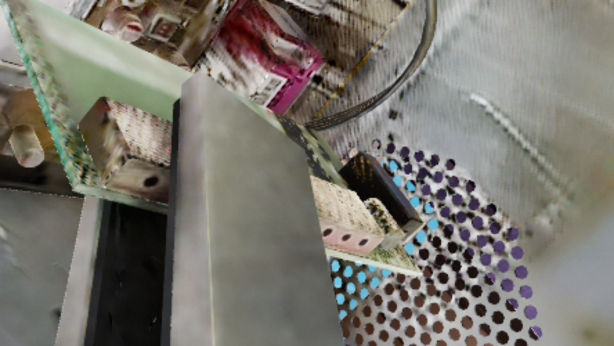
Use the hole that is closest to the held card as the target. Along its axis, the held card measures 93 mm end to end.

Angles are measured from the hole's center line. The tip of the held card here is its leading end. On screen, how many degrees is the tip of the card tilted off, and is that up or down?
6°, down
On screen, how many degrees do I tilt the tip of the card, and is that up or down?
6°, up
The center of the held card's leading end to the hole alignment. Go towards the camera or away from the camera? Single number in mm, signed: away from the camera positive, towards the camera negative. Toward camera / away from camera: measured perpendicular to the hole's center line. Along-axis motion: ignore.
+10.6
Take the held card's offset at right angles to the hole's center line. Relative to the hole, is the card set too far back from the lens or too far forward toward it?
Too far forward toward the lens, 10.6 mm.
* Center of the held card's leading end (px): (377, 189)
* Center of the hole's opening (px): (468, 171)
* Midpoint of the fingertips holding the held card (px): (200, 158)
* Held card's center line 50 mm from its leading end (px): (242, 134)
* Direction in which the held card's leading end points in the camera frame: [0.62, 0.25, 0.75]
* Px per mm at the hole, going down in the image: 3.1
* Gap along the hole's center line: 66.3 mm
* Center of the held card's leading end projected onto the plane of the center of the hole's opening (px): (490, 212)
